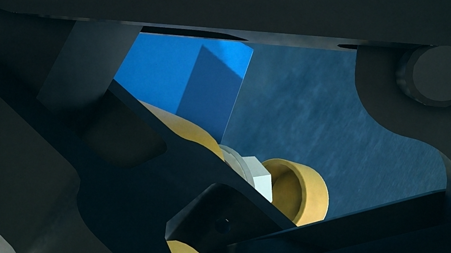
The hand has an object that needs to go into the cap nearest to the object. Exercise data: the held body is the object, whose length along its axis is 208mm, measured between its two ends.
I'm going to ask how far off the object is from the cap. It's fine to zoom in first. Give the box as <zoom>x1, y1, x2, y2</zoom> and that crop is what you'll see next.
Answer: <zoom>220, 133, 340, 253</zoom>
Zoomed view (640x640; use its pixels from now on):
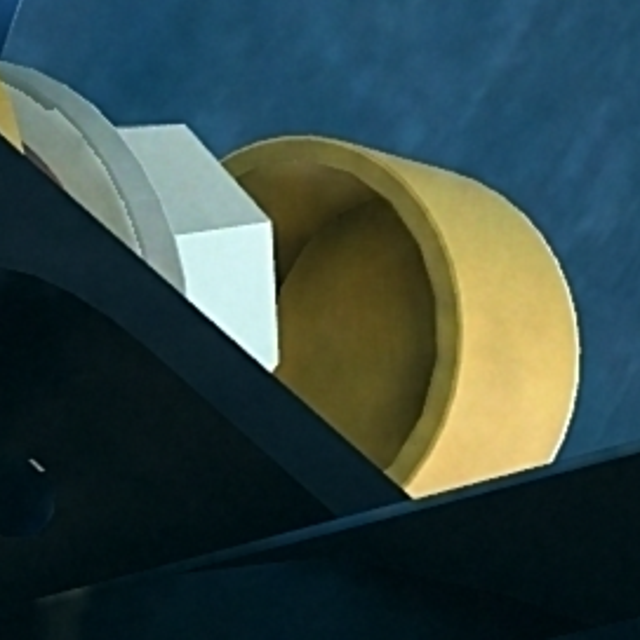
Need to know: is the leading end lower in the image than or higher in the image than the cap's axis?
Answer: Higher
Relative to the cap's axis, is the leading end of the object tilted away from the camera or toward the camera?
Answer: Away
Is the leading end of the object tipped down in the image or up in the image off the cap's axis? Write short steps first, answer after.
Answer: Leading end at (137, 288)
10 mm back along its center line: (49, 303)
If it were straight, that would be at (45, 272)
The difference has a component of 30.6 px down in the image
At about 14.97 px/mm, that's 30.6 / 14.97 = 2.0 mm
Its rear end leans asin(2.0 / 10) = 12° that way, so its leading end points up in the image
=> Up
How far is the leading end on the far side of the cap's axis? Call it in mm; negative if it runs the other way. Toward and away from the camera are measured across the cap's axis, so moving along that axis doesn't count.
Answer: 3.7
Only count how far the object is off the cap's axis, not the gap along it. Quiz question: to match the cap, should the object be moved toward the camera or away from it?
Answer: Toward it
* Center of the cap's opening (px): (282, 336)
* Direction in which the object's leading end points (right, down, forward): [0.63, 0.01, 0.77]
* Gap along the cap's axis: 13.1 mm
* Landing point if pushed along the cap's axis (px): (246, 307)
